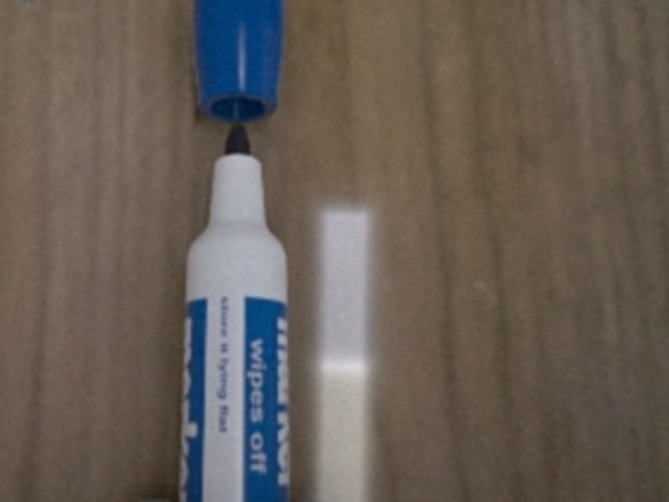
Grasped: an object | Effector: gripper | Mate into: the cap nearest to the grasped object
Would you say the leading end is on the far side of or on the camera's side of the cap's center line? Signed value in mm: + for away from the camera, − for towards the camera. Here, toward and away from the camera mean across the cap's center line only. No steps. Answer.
1.8

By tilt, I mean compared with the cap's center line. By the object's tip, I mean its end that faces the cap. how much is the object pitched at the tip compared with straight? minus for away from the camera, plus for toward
-7°

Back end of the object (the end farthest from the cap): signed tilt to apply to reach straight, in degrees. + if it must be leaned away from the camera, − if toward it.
7°
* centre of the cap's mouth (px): [237, 108]
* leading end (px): [235, 123]
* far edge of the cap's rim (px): [237, 119]
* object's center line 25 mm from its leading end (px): [233, 247]
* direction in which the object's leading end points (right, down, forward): [0.01, -0.97, 0.24]
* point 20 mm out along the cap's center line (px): [237, 210]
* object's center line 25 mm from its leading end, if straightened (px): [234, 250]
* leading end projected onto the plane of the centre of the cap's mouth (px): [235, 112]
